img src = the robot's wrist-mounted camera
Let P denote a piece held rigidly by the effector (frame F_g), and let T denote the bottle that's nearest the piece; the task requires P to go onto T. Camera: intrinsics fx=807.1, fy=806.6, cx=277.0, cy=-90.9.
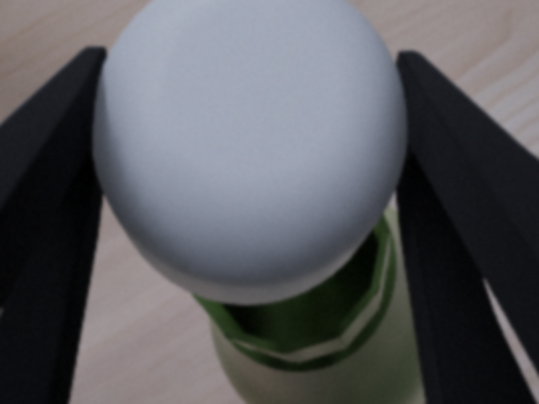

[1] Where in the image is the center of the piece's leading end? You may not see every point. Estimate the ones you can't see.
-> (248, 152)

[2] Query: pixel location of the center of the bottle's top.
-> (283, 235)

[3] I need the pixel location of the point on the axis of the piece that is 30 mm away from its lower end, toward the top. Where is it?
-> (254, 89)

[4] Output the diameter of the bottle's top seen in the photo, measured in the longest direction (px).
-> 222 px

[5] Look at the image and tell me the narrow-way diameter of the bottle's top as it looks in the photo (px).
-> 204 px

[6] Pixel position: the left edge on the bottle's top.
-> (180, 237)

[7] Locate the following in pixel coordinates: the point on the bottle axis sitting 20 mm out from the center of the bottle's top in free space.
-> (269, 211)

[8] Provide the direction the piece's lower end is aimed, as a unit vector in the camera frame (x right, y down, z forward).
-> [-0.06, 0.52, 0.85]

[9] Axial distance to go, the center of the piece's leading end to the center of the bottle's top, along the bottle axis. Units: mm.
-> Hard to tell from nearly end-on: about 14 to 30 mm. A side view would settle it.

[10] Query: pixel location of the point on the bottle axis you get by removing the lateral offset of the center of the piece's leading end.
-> (264, 201)

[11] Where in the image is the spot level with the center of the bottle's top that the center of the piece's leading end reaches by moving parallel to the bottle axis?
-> (269, 192)

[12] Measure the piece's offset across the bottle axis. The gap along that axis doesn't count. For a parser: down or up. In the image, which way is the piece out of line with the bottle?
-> up

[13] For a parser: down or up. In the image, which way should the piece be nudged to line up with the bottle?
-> down

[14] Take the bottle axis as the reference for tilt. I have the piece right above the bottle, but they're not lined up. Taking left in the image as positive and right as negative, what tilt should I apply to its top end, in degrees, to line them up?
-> 10°

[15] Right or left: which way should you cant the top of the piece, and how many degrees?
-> Left, 10 degrees

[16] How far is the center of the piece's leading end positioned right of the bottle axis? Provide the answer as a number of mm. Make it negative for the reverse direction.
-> -3

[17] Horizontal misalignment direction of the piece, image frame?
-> left
